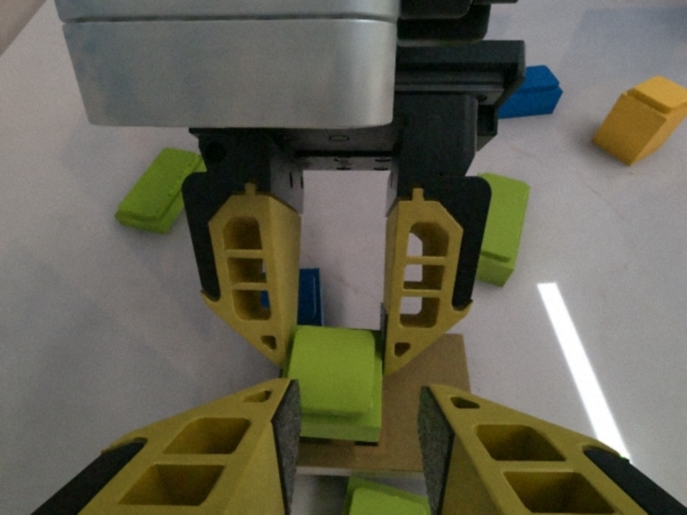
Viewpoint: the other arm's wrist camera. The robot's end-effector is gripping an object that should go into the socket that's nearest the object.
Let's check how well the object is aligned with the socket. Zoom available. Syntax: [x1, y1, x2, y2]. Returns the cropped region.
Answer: [260, 310, 430, 480]
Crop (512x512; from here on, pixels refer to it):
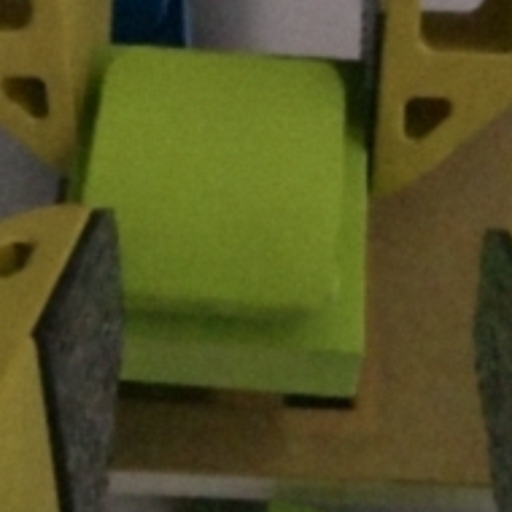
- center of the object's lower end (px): (224, 243)
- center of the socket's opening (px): (228, 264)
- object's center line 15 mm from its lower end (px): (218, 198)
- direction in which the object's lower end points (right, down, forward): [0.02, 0.61, 0.79]
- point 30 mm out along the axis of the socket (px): (217, 194)
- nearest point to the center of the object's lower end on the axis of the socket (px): (225, 243)
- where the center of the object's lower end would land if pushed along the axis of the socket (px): (227, 264)

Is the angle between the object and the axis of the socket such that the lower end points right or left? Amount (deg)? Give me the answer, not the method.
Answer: 0 deg

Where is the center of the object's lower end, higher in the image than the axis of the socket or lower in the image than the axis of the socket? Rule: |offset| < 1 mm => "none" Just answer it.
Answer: none

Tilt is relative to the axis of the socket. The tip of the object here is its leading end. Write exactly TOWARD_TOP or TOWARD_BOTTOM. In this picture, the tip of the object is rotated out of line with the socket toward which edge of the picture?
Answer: TOWARD_BOTTOM

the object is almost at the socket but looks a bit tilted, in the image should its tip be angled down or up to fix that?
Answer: its tip should be angled up.

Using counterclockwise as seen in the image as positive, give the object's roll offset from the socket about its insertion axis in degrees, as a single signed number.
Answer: -2
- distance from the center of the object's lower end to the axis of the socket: 0.1 mm
